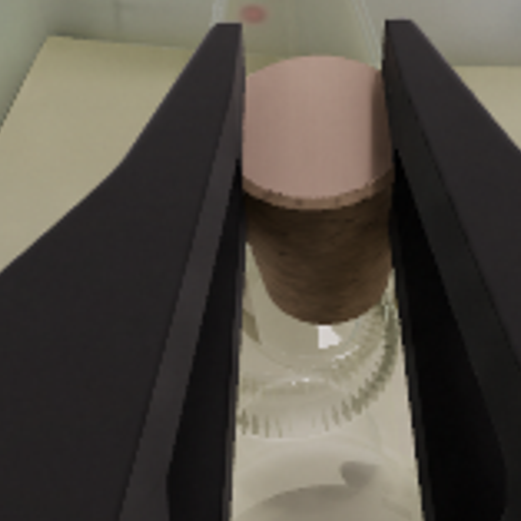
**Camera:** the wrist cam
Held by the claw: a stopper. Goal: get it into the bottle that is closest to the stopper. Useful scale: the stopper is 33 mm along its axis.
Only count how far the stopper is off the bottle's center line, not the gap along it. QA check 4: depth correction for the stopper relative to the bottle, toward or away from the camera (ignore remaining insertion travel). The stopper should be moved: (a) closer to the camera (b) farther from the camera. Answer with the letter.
a

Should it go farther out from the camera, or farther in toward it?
Farther in toward the camera, 2.1 mm.

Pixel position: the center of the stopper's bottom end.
x=326, y=275

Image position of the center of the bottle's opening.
x=280, y=302

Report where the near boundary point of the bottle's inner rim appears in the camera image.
x=287, y=372

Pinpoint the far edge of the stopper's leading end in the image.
x=320, y=226

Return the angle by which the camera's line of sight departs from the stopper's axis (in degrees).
31.1 deg

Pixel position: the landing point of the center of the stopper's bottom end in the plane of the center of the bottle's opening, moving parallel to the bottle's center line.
x=327, y=285
